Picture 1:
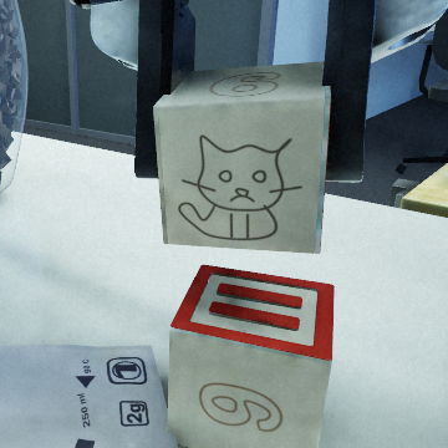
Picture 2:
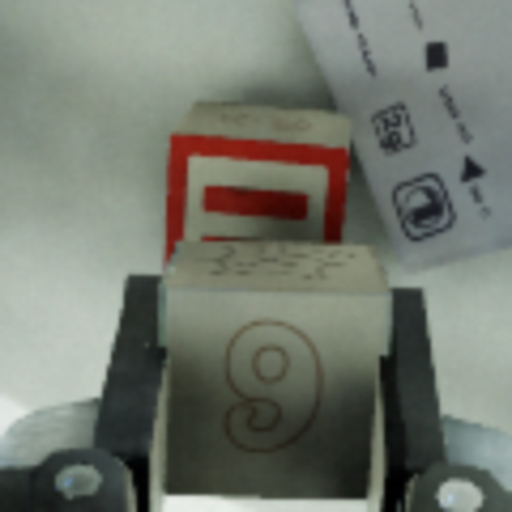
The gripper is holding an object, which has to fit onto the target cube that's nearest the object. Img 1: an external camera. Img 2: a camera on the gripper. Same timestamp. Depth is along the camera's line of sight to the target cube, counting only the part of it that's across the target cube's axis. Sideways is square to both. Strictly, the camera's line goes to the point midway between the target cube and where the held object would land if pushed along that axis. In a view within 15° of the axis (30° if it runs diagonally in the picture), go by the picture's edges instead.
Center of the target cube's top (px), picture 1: (256, 303)
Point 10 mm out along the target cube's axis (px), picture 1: (260, 260)
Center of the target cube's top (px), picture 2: (253, 228)
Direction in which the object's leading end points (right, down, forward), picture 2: [-0.05, -0.13, 0.99]
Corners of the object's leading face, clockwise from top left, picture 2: (177, 238), (374, 244), (365, 425), (175, 420)
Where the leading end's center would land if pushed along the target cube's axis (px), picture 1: (240, 273)
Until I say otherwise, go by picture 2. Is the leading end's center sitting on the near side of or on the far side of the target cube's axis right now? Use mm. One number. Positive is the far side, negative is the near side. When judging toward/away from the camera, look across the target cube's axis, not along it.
12
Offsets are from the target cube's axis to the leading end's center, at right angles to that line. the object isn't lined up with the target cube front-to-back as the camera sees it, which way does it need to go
forward, toward the camera
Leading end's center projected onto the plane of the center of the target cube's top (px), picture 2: (279, 303)
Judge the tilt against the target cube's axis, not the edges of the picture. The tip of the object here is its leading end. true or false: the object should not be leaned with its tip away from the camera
true
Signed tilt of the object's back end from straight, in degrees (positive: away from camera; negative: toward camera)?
-6°
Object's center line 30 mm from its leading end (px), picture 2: (272, 398)
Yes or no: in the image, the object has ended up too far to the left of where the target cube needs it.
No
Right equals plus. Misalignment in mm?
7 mm
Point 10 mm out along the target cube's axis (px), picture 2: (248, 247)
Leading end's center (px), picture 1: (245, 217)
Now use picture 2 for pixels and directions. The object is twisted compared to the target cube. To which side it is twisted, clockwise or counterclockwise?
Counterclockwise
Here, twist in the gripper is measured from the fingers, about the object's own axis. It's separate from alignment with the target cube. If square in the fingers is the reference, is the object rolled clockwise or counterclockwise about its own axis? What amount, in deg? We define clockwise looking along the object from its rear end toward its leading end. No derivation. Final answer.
Counterclockwise, 1°
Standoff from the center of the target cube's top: 14 mm
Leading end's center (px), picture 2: (273, 334)
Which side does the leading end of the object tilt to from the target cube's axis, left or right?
Left
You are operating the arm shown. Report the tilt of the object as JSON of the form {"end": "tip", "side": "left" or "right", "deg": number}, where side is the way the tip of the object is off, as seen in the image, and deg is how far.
{"end": "tip", "side": "left", "deg": 2}
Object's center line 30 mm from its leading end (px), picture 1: (245, 82)
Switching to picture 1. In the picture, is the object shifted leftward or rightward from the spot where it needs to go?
It's shifted leftward.
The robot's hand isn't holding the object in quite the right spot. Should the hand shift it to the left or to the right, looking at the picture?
It should shift it to the right.
